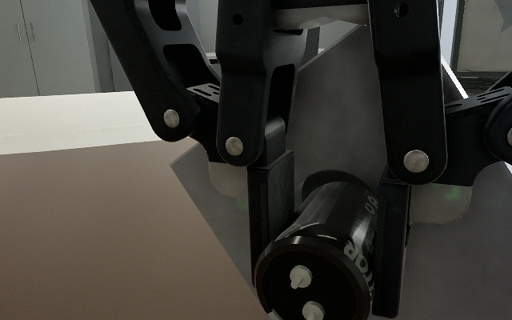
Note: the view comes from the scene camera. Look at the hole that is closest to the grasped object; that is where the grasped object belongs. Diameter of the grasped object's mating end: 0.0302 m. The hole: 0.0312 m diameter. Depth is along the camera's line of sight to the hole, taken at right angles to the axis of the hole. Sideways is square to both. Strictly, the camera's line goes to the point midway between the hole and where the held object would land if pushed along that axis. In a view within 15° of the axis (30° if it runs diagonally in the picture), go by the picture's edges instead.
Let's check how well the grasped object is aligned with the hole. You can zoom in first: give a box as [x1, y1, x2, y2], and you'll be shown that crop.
[210, 70, 460, 320]
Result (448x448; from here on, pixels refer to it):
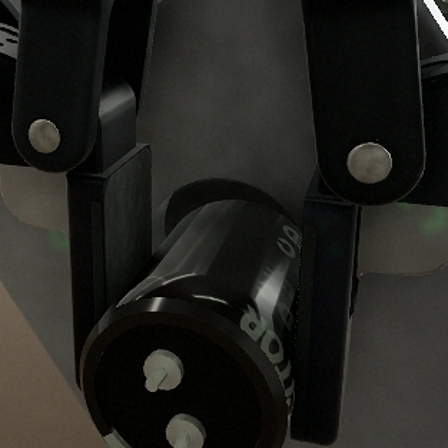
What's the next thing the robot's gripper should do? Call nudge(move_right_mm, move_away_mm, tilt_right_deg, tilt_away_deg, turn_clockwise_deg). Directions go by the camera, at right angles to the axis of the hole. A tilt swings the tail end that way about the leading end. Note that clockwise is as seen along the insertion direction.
nudge(-4.5, -0.4, 0, 1, 0)
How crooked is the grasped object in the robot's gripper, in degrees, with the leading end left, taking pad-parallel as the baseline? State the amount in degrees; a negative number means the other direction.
-0.5
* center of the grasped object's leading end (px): (240, 272)
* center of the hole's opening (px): (224, 253)
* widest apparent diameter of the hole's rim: 163 px
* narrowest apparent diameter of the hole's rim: 140 px
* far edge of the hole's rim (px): (191, 312)
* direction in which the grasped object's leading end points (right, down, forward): [0.41, -0.27, 0.87]
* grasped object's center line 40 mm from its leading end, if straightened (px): (178, 391)
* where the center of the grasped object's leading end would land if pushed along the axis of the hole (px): (243, 267)
